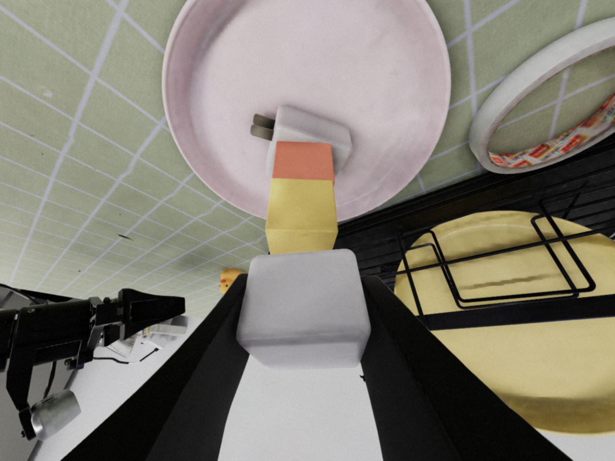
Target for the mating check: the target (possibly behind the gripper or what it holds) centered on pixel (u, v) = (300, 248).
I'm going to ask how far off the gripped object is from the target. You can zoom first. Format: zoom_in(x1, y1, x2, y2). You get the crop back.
zoom_in(220, 60, 550, 390)
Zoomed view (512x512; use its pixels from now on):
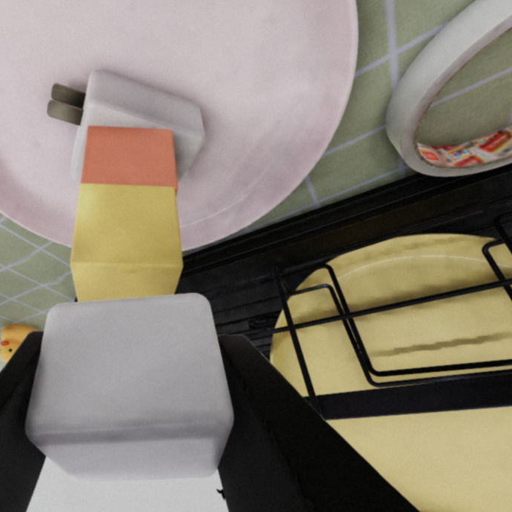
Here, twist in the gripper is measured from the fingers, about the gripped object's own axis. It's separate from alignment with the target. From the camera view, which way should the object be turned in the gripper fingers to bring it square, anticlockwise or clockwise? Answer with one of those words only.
clockwise
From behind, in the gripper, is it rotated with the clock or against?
against
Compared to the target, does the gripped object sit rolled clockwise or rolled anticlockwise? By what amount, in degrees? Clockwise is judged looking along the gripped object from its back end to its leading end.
9° anticlockwise
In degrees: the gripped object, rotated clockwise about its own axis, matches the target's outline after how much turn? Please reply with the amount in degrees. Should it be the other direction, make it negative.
9
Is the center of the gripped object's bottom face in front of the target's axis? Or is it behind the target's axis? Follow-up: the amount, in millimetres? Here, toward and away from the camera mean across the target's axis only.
22 mm in front
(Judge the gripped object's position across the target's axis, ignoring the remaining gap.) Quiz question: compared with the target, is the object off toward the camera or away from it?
Toward it
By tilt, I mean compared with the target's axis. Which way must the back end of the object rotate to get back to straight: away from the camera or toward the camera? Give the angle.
Away from the camera, 11°
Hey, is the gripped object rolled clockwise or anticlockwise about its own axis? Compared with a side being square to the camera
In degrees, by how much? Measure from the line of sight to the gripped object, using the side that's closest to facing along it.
5° anticlockwise
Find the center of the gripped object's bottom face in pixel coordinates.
(134, 336)
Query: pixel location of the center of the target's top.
(125, 293)
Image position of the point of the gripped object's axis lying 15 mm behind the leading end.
(135, 399)
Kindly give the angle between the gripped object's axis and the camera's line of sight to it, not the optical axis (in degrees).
59
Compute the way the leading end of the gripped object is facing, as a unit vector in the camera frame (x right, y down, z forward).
[-0.02, -0.72, 0.69]
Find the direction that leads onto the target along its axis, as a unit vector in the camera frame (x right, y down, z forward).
[0.00, -0.84, 0.55]
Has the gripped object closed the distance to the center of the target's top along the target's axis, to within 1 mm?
no
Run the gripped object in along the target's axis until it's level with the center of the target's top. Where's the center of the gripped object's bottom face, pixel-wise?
(134, 255)
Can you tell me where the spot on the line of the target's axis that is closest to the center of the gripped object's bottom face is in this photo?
(124, 363)
